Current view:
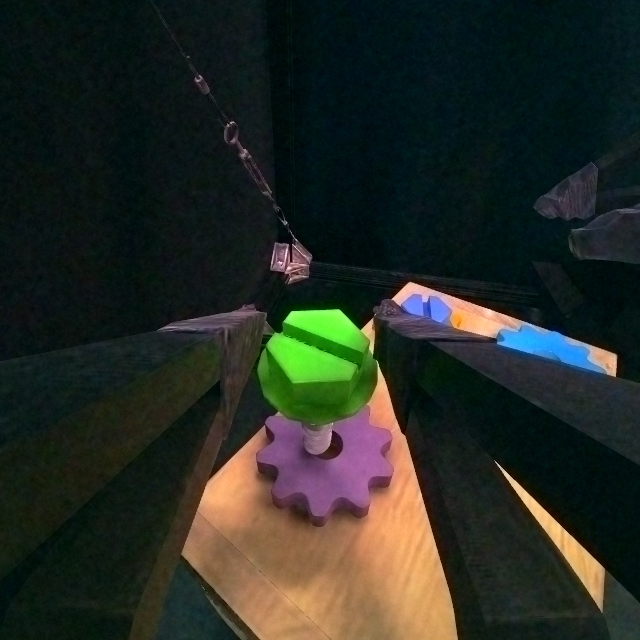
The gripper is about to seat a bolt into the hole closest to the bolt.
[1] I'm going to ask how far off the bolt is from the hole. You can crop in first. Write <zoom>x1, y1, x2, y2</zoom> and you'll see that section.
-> <zoom>240, 330, 400, 490</zoom>
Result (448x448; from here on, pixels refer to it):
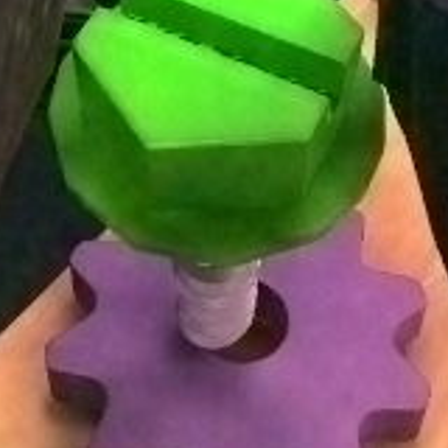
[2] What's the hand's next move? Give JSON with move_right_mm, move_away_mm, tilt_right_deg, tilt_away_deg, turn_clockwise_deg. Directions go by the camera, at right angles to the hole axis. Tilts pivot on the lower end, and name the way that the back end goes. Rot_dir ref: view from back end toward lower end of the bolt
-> {"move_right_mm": 3.8, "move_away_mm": 1.3, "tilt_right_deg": 0, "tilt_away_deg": 10, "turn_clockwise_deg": 0}
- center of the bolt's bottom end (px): (214, 310)
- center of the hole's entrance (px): (241, 318)
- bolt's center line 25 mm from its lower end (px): (215, 222)
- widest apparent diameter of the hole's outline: 95 px
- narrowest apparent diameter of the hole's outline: 84 px
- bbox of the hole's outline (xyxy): [194, 277, 288, 362]
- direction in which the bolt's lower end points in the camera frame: [-0.01, 0.68, 0.74]
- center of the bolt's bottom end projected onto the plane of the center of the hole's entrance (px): (214, 325)
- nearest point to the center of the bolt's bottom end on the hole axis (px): (242, 304)
